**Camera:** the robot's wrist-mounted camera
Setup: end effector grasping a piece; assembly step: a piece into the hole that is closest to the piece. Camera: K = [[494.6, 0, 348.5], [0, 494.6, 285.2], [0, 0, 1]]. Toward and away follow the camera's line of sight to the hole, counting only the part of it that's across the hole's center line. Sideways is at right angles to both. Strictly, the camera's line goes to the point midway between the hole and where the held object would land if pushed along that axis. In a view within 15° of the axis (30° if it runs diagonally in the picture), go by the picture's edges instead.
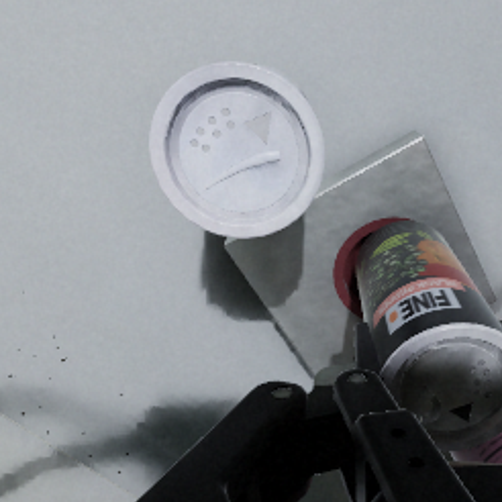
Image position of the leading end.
[403, 266]
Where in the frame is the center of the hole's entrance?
[391, 273]
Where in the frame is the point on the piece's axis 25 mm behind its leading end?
[413, 292]
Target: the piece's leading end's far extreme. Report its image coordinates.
[420, 304]
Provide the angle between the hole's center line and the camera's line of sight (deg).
25
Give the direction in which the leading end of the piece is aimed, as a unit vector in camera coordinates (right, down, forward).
[-0.06, -0.43, 0.90]
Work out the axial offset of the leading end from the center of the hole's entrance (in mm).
2.6
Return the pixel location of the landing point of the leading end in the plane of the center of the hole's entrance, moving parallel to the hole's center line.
[402, 263]
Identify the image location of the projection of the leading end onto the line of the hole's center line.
[392, 275]
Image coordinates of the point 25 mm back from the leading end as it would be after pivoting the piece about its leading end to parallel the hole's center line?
[415, 291]
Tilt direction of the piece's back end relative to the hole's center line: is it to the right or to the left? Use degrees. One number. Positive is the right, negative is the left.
-2
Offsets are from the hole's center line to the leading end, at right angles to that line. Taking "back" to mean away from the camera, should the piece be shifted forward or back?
back
